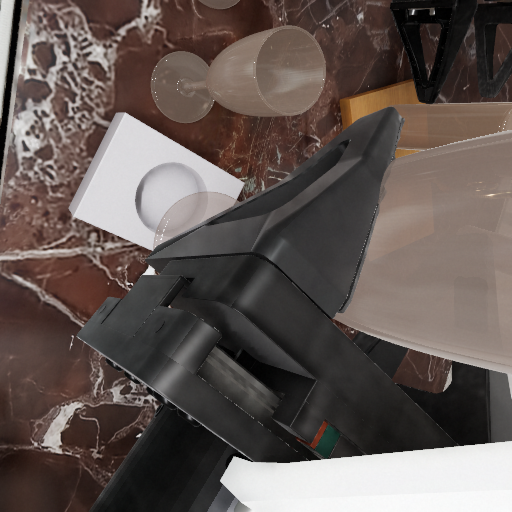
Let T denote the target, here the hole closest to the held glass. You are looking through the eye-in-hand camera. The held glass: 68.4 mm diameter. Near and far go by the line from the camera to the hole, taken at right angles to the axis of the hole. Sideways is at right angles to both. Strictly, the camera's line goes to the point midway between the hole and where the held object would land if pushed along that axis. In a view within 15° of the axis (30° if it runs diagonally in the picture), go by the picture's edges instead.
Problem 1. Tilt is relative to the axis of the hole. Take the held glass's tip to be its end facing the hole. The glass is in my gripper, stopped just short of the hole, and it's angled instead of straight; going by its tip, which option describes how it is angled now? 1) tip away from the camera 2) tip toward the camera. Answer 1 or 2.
1
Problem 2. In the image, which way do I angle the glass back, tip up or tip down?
Tip up
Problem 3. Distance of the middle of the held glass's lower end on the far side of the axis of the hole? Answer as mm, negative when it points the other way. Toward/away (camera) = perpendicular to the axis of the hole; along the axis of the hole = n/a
-29.9
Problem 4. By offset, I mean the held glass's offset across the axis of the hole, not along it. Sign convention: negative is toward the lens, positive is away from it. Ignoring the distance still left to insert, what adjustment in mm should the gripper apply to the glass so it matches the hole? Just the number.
29.9
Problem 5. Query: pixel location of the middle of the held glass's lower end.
(210, 249)
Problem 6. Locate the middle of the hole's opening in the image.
(172, 200)
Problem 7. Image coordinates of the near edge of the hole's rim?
(140, 180)
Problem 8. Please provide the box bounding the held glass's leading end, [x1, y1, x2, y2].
[152, 191, 261, 307]
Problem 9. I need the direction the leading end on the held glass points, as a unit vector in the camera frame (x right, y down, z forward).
[-0.45, -0.02, 0.89]
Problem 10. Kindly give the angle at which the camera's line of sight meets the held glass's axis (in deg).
21.0
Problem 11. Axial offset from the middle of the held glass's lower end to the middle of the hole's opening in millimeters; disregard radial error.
Unclear at this size: roughly 169 to 216 mm. A closer look would settle it.
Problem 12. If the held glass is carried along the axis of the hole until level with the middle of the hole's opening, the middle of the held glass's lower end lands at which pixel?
(137, 199)
